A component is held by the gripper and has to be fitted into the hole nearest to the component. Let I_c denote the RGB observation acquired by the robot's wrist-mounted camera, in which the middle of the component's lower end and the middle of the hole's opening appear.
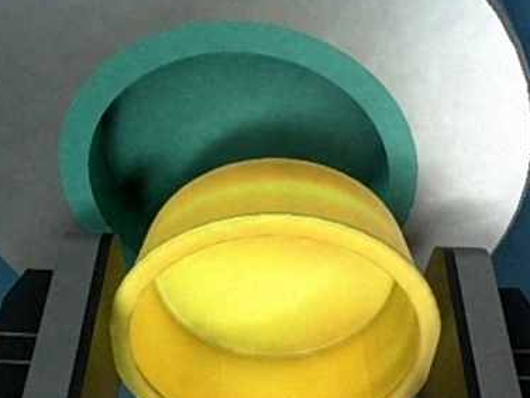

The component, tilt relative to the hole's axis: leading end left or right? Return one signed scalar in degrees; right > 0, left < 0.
-0.6

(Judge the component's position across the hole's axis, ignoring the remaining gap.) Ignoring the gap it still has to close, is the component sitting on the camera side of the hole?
No

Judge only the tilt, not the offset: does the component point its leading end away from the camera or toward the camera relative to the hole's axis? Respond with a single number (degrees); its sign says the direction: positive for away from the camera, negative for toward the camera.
5.0

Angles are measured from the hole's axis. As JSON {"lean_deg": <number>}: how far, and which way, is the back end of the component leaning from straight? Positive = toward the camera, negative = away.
{"lean_deg": 5.0}

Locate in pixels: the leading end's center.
[275, 266]

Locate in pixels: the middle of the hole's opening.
[239, 190]

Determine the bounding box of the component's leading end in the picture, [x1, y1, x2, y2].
[144, 154, 404, 354]

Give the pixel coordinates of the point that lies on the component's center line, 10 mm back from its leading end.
[274, 309]

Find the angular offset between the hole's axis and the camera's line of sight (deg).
39.3

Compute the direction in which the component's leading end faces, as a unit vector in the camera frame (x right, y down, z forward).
[-0.01, -0.68, 0.73]

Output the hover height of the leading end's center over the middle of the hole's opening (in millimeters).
5.4

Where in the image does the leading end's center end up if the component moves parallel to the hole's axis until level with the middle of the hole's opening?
[275, 243]

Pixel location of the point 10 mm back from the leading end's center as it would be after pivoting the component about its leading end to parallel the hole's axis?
[273, 313]
